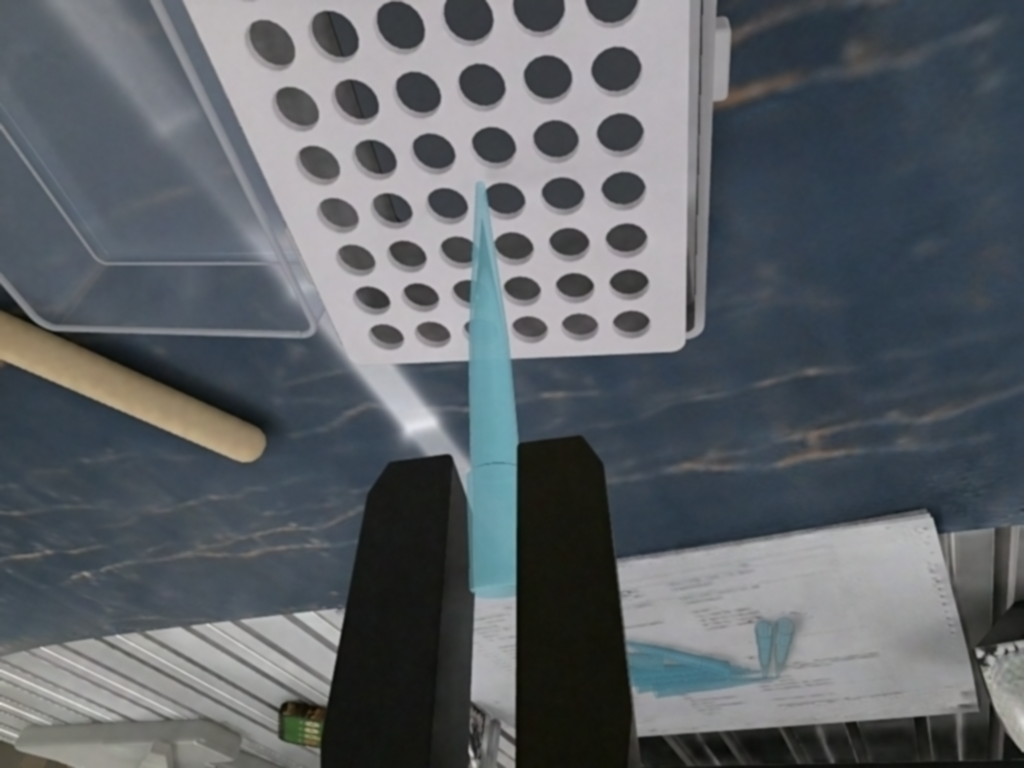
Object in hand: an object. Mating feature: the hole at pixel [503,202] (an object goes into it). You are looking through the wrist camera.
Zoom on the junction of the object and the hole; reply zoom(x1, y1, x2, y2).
zoom(370, 90, 600, 320)
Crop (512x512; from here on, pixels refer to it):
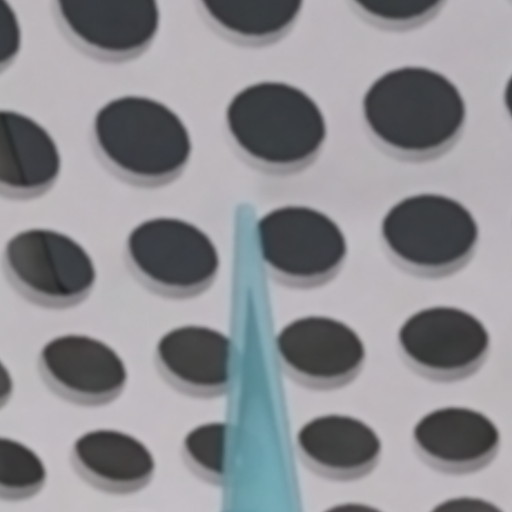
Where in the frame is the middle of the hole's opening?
[298, 249]
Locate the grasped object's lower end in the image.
[245, 209]
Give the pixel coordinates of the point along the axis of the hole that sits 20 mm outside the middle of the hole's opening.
[267, 407]
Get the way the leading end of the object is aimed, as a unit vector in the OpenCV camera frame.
[-0.06, -0.89, 0.45]
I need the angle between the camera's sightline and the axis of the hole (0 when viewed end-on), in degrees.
34 degrees
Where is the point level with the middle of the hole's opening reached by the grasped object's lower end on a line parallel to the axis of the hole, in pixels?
[248, 196]
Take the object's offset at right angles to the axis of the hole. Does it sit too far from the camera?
No.
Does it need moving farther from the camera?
Yes.
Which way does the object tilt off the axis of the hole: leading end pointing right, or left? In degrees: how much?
Left, 12 degrees
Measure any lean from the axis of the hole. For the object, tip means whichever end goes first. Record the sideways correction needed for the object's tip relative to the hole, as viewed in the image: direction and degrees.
Right, 12°
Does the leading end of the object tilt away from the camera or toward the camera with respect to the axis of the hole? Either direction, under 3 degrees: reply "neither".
Toward
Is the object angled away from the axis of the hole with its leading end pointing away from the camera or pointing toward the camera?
Toward
